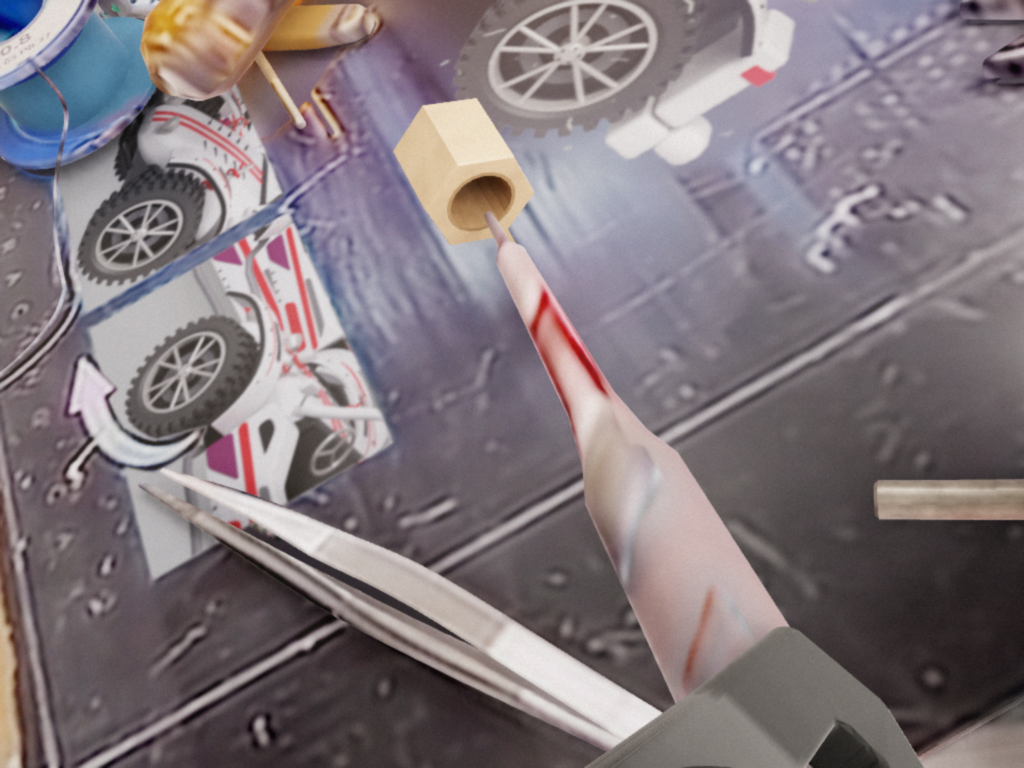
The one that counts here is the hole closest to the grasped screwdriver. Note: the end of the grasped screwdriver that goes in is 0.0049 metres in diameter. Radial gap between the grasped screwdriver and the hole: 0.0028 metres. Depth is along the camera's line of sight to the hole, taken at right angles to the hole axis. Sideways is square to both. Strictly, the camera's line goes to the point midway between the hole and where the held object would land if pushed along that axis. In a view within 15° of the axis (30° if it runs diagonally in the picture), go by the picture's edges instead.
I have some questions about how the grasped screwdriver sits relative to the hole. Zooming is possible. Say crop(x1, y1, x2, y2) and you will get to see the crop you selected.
crop(390, 140, 600, 350)
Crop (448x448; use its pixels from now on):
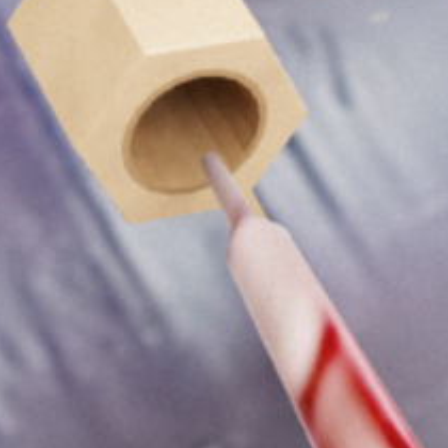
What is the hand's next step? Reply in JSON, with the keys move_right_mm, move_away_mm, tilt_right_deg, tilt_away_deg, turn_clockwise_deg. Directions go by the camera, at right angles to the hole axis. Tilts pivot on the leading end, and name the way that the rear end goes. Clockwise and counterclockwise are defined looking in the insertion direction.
{"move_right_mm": 0.1, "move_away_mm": 0.0, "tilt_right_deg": 1, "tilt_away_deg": 5, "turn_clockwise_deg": 0}
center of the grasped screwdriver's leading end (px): [208, 158]
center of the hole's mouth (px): [195, 133]
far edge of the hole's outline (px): [220, 175]
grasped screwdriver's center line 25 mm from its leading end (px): [324, 371]
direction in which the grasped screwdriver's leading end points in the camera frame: [-0.33, -0.67, 0.66]
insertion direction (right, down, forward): [-0.38, -0.71, 0.60]
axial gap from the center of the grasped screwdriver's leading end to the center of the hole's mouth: 3.0 mm
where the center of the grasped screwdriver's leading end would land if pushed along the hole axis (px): [193, 133]
